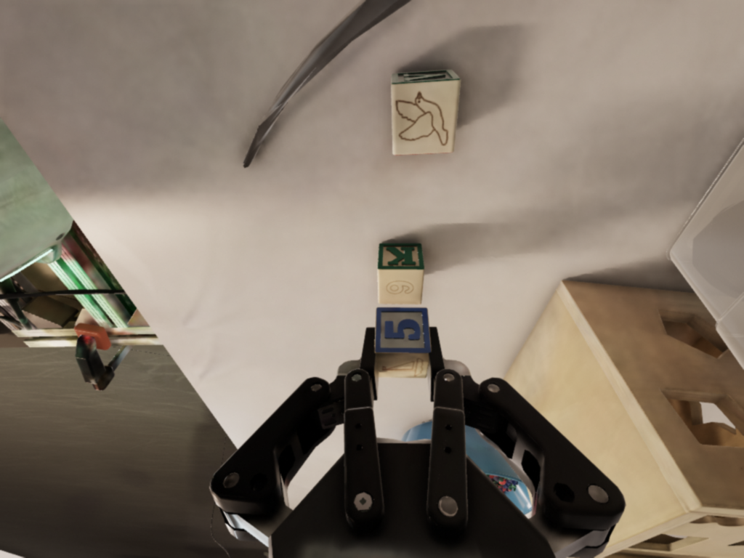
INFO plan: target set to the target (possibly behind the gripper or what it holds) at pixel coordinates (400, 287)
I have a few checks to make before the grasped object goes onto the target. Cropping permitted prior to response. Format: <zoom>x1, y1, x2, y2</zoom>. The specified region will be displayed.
<zoom>320, 220, 470, 370</zoom>
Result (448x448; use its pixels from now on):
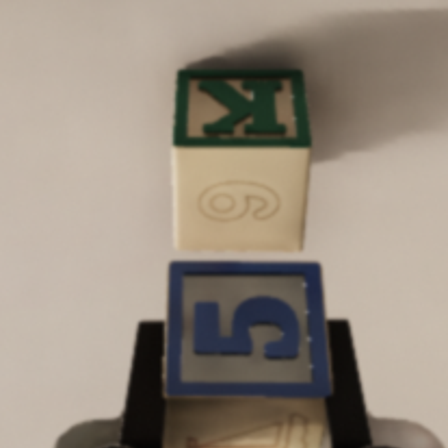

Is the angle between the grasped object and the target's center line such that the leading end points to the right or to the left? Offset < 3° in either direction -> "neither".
neither

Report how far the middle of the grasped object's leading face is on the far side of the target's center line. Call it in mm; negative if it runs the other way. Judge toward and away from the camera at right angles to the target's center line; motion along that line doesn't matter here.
+7

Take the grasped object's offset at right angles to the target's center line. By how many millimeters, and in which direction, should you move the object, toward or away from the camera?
7 mm toward the camera

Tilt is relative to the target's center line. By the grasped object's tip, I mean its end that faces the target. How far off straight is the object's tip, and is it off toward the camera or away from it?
10.3°, toward the camera

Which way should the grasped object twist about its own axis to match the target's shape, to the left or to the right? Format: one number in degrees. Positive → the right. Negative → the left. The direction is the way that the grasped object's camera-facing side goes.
+0.2

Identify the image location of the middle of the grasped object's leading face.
(242, 303)

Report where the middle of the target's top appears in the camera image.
(240, 202)

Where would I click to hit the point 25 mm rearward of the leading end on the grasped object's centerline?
(245, 416)

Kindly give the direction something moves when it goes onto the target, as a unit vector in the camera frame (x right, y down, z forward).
[0.05, -0.64, 0.77]

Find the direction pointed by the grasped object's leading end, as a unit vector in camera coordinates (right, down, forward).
[0.04, -0.76, 0.65]

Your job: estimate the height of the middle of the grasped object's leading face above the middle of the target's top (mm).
23 mm

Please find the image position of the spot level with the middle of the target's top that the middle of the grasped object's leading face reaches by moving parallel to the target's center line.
(240, 226)
